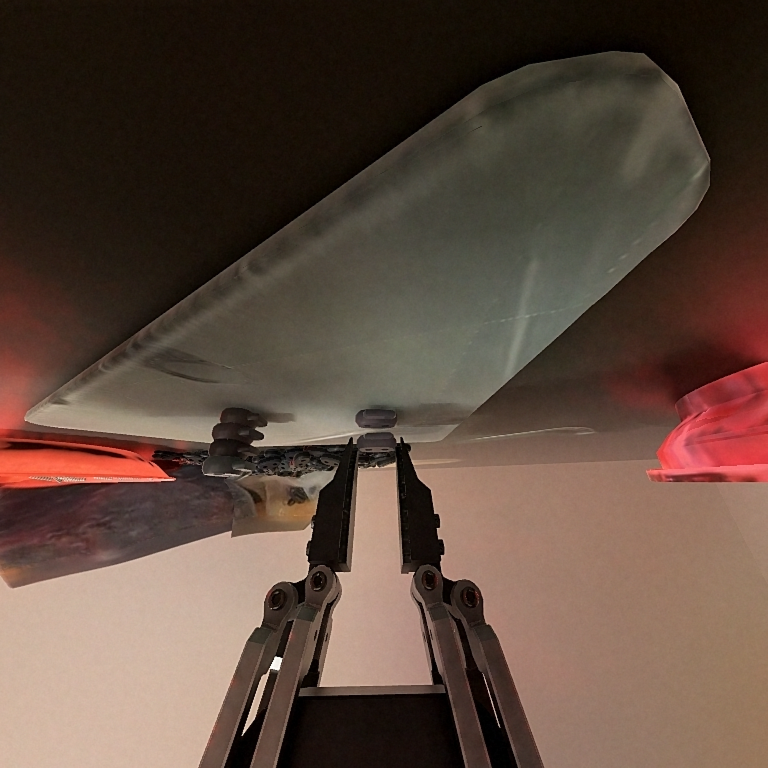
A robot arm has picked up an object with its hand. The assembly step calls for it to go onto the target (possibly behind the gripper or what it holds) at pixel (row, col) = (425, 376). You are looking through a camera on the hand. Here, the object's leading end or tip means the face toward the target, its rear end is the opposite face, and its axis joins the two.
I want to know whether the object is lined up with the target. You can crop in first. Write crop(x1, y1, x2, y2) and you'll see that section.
crop(330, 390, 430, 490)
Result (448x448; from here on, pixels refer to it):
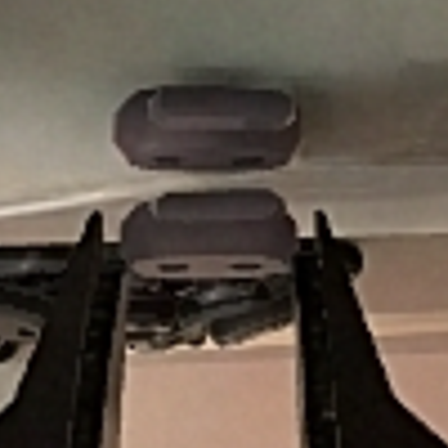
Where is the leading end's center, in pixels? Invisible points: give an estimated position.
(208, 210)
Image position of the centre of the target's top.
(209, 160)
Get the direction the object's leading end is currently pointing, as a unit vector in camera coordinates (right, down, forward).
[-0.01, -0.88, 0.47]
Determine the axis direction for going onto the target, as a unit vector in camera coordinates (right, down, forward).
[-0.03, -0.92, 0.40]
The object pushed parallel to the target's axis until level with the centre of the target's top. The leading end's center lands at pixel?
(208, 187)
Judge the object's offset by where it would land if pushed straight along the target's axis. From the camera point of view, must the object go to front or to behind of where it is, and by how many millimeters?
To front, 14.3 mm
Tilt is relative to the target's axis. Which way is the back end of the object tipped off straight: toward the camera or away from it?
The back end is tipped toward the camera.
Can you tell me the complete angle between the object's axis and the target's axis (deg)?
5 degrees
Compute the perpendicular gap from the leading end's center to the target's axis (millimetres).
14.3 mm
